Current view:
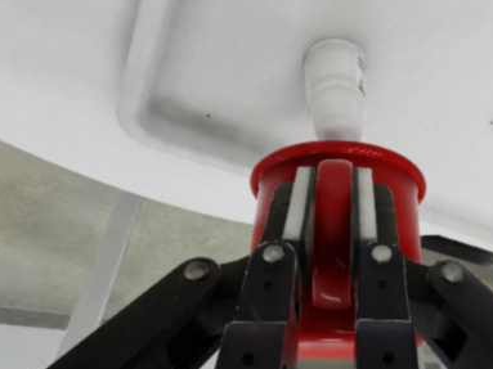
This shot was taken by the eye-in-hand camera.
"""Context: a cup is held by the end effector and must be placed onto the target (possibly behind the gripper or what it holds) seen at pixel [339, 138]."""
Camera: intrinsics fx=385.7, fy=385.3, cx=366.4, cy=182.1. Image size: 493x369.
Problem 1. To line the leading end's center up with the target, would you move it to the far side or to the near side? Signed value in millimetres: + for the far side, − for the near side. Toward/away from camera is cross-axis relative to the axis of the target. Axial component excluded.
-1.2
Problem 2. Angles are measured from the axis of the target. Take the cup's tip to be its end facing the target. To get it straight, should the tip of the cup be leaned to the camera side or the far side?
Lean it 10° to the far side.
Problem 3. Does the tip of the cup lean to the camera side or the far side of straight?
It leans to the camera side, by 10°.
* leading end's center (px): (339, 186)
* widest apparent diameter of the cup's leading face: 173 px
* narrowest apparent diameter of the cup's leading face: 83 px
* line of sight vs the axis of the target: 45°
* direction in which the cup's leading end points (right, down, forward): [0.00, -0.87, 0.49]
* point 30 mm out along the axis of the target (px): (341, 177)
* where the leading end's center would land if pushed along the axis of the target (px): (336, 139)
